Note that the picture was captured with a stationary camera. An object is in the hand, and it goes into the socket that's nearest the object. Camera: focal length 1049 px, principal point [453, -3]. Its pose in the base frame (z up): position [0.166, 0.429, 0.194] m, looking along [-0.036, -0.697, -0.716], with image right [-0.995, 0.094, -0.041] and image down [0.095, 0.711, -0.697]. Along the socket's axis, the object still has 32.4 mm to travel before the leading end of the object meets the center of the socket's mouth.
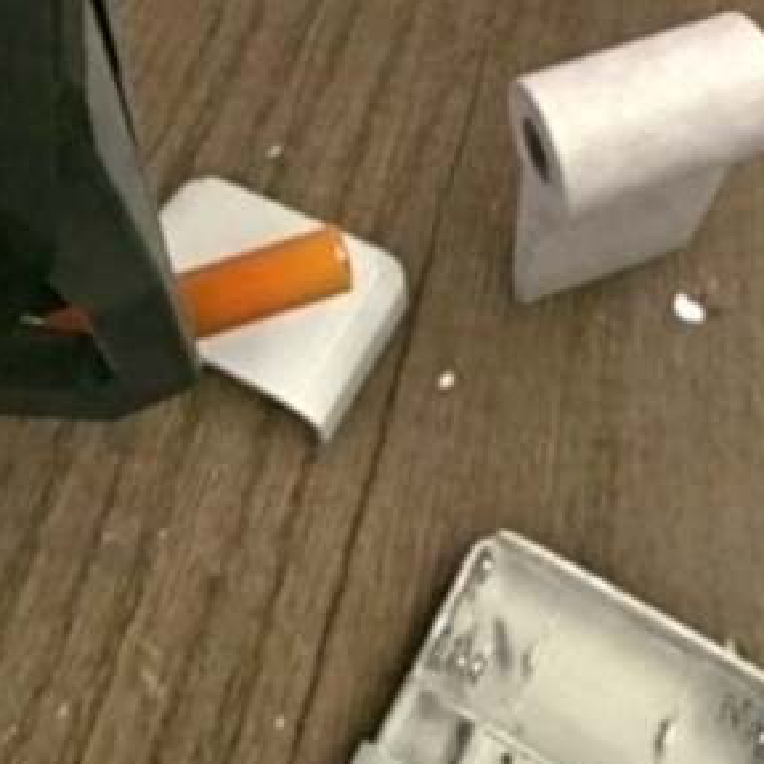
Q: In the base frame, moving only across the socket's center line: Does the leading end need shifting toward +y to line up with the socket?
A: no
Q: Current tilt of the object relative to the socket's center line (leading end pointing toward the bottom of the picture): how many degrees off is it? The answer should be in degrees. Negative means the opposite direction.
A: 1
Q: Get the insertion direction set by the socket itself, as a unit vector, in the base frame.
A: [-0.97, -0.25, 0.00]
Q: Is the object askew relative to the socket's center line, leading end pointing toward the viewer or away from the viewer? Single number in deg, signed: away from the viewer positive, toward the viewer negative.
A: -6
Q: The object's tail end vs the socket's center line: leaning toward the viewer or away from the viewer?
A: away
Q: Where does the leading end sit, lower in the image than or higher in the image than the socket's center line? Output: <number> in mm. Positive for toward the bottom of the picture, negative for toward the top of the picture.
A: 6
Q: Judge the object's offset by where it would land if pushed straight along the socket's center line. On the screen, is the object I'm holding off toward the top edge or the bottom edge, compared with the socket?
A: bottom
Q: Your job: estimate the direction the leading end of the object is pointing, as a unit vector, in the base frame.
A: [-0.98, -0.18, 0.09]
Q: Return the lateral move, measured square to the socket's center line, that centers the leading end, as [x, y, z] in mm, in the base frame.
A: [1.3, -4.8, 3.4]
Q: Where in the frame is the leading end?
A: [346, 256]
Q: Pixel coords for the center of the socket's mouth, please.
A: [535, 150]
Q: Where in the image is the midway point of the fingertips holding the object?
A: [138, 331]
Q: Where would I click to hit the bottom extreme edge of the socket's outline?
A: [547, 184]
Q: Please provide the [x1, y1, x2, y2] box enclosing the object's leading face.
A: [337, 222, 356, 290]
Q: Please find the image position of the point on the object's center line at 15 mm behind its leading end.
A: [248, 287]
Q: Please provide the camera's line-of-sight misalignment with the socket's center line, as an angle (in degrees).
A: 76
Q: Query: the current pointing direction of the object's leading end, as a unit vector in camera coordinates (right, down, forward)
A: [0.95, -0.28, 0.10]
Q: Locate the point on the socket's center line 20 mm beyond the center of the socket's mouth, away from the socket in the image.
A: [414, 190]
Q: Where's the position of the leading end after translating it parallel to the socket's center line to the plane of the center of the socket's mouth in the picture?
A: [548, 187]
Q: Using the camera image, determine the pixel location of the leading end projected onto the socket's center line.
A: [335, 216]
